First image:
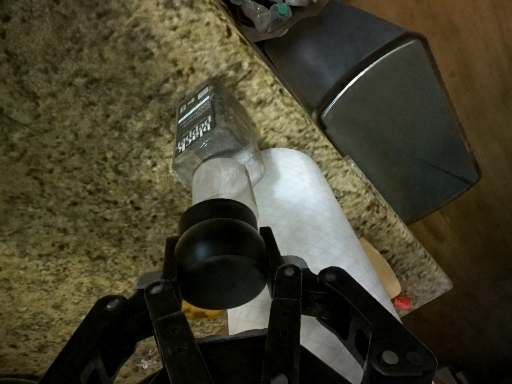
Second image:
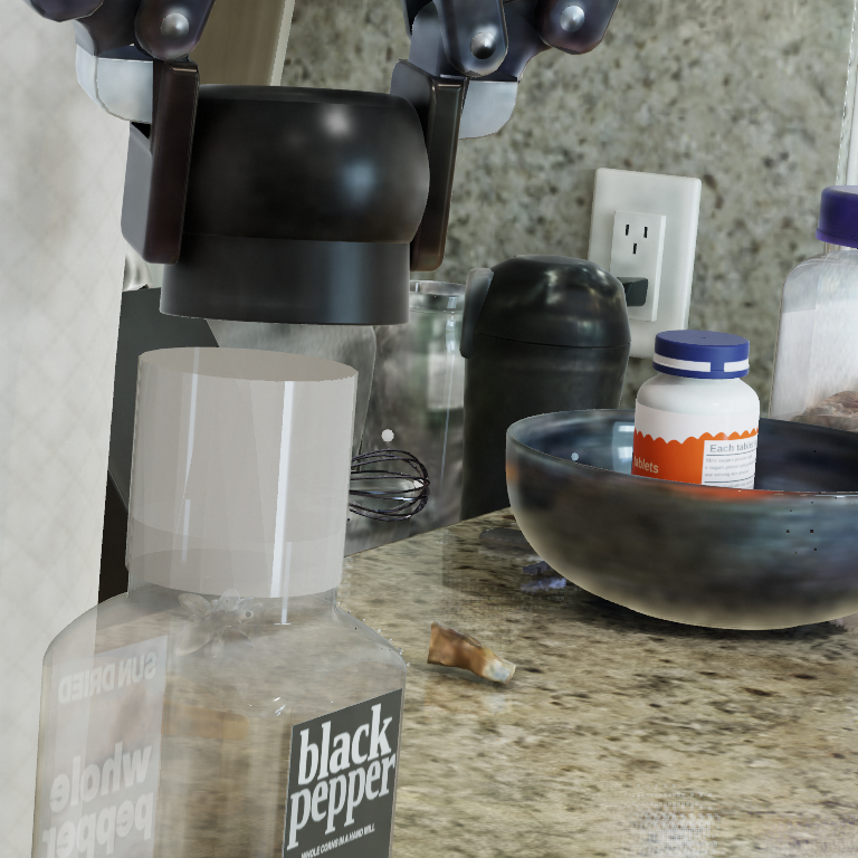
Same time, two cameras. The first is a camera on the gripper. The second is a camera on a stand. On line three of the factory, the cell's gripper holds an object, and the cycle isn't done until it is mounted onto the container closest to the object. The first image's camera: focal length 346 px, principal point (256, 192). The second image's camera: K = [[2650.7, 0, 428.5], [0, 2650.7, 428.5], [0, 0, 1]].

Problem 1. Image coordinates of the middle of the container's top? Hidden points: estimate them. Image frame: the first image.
(226, 219)

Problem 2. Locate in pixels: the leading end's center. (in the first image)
(217, 227)

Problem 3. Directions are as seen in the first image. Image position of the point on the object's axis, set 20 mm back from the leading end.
(220, 253)

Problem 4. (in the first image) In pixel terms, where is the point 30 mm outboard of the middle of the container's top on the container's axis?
(230, 253)

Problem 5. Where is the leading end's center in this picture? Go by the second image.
(284, 317)

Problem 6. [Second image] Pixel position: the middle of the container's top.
(249, 363)

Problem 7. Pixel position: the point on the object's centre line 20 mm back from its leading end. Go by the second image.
(289, 212)

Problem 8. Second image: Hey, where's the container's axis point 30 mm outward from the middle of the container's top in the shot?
(260, 207)

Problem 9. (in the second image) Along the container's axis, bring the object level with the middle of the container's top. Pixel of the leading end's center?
(281, 366)

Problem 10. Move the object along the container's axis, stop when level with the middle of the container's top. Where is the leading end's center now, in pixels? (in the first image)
(216, 217)

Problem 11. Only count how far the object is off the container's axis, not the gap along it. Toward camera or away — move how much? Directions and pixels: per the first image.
2 mm away from the camera.

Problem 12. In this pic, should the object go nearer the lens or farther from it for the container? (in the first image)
Farther

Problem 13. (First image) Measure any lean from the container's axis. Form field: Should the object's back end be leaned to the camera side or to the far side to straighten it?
The back end should be leaned 5° to the camera side.

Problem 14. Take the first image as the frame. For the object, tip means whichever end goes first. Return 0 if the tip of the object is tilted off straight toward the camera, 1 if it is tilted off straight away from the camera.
0
